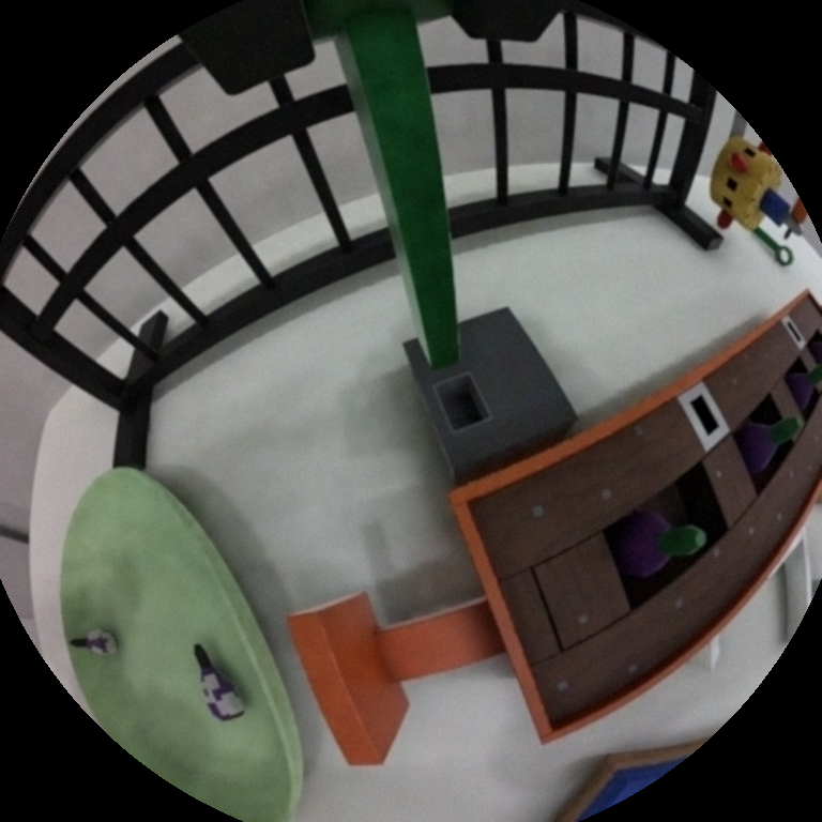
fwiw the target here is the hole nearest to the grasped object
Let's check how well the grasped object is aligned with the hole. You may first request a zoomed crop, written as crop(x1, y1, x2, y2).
crop(290, 190, 560, 460)
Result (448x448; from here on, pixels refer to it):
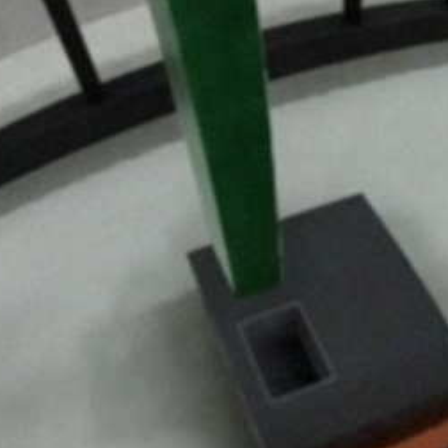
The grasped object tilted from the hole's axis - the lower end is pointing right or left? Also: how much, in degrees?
0°
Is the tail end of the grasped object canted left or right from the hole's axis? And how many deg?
0°
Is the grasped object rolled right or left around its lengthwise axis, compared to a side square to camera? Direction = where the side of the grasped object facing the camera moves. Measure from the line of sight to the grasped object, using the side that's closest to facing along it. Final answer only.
right
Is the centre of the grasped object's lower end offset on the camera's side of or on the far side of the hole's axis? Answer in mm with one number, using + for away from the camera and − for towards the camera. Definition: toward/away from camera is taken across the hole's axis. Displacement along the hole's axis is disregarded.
+0.4
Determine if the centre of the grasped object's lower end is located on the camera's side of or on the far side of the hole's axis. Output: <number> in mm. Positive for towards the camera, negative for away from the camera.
-0.4
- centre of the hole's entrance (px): (285, 350)
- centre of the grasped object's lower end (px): (249, 281)
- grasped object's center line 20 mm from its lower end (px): (230, 169)
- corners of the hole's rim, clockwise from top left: (240, 325), (297, 304), (332, 376), (271, 400)
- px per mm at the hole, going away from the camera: 5.4
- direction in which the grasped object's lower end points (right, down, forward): [0.17, 0.42, 0.89]
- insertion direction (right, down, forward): [0.18, 0.41, 0.90]
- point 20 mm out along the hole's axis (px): (280, 283)
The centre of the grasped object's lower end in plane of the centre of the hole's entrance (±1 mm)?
no
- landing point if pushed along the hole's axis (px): (260, 350)
